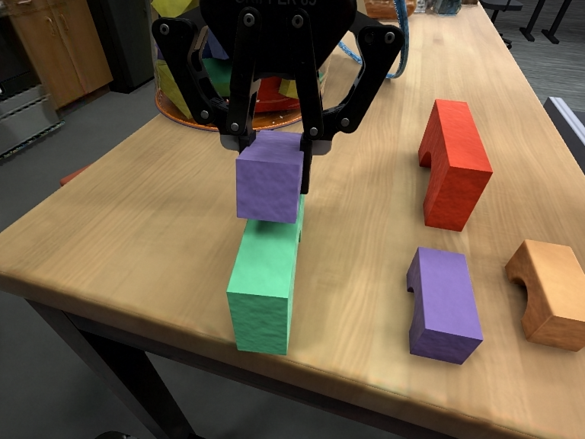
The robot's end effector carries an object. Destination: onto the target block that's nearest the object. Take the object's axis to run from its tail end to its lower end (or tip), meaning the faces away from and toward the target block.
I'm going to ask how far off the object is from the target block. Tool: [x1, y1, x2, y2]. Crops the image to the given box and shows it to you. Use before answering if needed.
[120, 120, 370, 370]
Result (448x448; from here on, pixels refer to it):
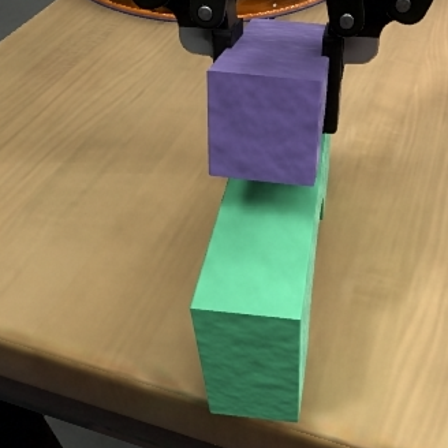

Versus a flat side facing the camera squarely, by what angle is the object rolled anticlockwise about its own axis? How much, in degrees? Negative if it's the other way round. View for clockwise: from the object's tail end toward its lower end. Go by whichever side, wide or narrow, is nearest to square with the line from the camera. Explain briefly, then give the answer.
Across its lower end, its midline runs from (232, 132) to (323, 142)
Square to the camera, that would run from (231, 135) to (323, 139)
So it's rolled about 8° clockwise
Final answer: -8

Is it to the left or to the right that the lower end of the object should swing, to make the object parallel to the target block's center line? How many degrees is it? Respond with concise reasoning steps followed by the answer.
Lower end at (277, 137)
30 mm back along its center line: (280, 64)
If it were straight, that would be at (276, 73)
The difference has a component of 4.2 px to the right
At about 2.72 px/mm, that's 4.2 / 2.72 = 1.5 mm
Its tail end leans asin(1.5 / 30) = 3° that way, so its lower end points to the left
Final answer: Right, 3°

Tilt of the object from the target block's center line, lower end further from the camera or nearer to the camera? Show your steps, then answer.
If it were straight, the object would be seen about 51° from end-on
It's seen about 66° from end-on
Its tail end leans 66 - 51 = 15° further from the camera, so its lower end points nearer to the camera
Final answer: Nearer

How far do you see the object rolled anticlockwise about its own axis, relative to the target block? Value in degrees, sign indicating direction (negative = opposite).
-1

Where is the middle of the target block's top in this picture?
(277, 161)

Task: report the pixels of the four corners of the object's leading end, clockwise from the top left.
(250, 100), (330, 108), (314, 186), (208, 175)

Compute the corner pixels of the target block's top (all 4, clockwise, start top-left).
(262, 61), (335, 67), (302, 320), (187, 308)

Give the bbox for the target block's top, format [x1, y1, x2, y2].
[187, 61, 335, 320]

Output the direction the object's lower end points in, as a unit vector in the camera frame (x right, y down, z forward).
[-0.06, 0.88, 0.47]

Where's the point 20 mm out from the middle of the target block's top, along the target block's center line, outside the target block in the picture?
(277, 123)
